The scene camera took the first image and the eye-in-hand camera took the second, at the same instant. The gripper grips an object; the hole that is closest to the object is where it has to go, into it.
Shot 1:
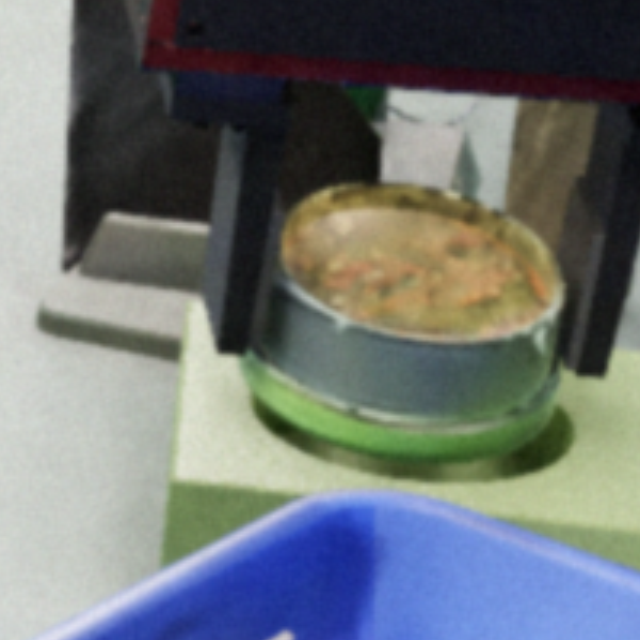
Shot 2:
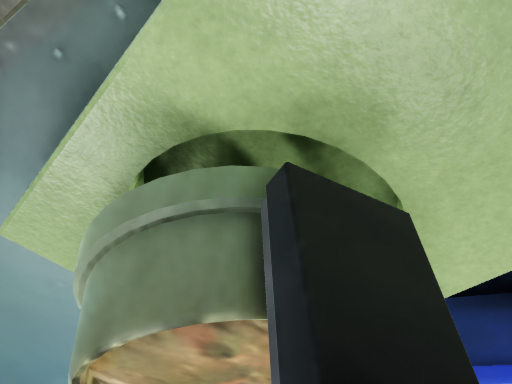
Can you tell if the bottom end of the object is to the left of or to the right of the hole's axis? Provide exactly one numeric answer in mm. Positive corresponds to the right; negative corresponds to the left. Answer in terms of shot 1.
-5.1

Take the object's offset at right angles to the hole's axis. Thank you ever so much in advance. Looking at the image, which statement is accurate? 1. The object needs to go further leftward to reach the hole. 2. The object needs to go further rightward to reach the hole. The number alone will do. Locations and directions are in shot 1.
2

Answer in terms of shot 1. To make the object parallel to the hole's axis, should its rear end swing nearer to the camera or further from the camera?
Further

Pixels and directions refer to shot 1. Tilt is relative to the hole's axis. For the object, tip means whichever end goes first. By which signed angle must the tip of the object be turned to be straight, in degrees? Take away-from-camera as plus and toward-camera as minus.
-10°

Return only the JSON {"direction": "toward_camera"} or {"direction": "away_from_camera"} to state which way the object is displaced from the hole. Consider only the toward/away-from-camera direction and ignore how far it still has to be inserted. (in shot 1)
{"direction": "away_from_camera"}

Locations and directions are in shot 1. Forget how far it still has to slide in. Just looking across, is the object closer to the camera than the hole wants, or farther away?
farther away

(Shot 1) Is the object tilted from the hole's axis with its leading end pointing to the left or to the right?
Left

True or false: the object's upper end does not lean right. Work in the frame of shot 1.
false
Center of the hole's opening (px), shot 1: [412, 415]
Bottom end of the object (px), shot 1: [395, 375]
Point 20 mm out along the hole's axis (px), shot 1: [423, 334]
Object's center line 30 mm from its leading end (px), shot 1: [418, 265]
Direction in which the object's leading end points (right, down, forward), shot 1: [-0.20, 0.83, 0.51]
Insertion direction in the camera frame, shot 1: [-0.14, 0.92, 0.36]
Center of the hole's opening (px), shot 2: [262, 245]
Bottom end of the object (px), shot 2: [232, 266]
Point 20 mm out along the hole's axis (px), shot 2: [254, 311]
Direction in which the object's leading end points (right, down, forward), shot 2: [-0.07, -0.73, 0.68]
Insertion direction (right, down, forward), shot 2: [0.10, -0.68, 0.73]
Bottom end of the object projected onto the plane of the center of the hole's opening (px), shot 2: [236, 245]
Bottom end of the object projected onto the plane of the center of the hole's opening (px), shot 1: [391, 404]

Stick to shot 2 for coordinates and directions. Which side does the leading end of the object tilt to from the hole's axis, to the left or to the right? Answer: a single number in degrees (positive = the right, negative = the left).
-10

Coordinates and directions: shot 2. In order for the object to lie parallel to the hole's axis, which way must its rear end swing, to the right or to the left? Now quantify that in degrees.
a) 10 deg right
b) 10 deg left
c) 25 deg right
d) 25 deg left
b

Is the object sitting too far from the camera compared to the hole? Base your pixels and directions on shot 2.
Yes
